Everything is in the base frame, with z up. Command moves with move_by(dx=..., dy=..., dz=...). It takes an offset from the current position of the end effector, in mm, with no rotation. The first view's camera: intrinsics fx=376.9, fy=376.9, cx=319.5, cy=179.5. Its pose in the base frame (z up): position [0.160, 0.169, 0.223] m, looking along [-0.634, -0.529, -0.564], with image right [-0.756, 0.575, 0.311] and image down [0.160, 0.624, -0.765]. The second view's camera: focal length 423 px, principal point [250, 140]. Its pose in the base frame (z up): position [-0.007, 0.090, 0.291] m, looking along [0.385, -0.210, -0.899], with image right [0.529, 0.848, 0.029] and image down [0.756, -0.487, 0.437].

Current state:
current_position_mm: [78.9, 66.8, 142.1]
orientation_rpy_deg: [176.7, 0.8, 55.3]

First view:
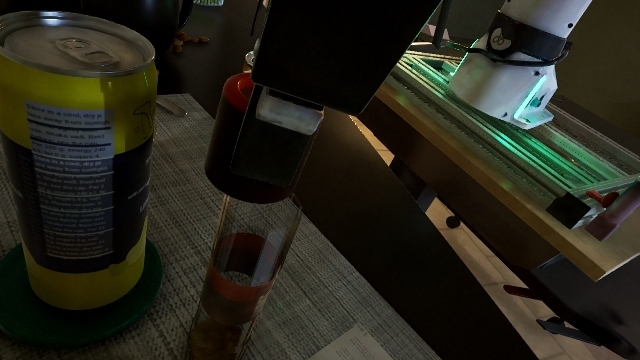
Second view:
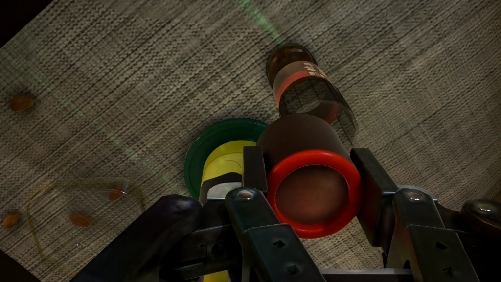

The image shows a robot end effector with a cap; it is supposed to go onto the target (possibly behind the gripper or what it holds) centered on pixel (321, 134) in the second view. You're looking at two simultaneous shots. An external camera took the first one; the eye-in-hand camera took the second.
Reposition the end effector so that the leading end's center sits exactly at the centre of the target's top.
move_by(dx=-0.1, dy=13.2, dz=-5.2)

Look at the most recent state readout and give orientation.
[176.7, 0.8, 55.3]

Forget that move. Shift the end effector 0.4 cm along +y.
move_by(dx=0.0, dy=4.0, dz=0.0)
